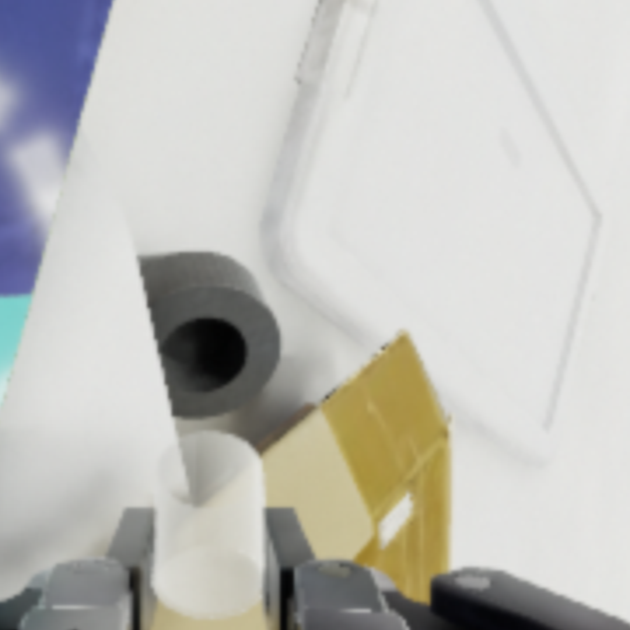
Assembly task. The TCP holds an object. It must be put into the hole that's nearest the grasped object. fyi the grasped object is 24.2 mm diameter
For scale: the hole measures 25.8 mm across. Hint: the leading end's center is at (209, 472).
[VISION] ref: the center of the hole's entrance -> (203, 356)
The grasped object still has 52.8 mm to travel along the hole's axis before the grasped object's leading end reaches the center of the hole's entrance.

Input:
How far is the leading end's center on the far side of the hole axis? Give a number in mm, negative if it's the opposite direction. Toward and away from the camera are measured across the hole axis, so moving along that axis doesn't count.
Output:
-6

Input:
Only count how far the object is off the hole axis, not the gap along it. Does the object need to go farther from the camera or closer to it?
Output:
Farther from the camera, by 6 mm.
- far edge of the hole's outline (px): (212, 391)

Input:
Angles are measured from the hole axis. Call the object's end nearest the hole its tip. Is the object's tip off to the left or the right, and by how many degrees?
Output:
The right, 9°

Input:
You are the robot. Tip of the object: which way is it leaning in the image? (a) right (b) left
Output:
a

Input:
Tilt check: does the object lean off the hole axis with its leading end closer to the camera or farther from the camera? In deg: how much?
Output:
farther, 3°
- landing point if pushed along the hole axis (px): (177, 346)
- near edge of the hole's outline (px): (193, 319)
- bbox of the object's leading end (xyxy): [155, 430, 262, 509]
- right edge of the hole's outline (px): (246, 345)
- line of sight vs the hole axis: 35°
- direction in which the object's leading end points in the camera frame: [0.00, -0.62, 0.78]
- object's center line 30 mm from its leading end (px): (210, 577)
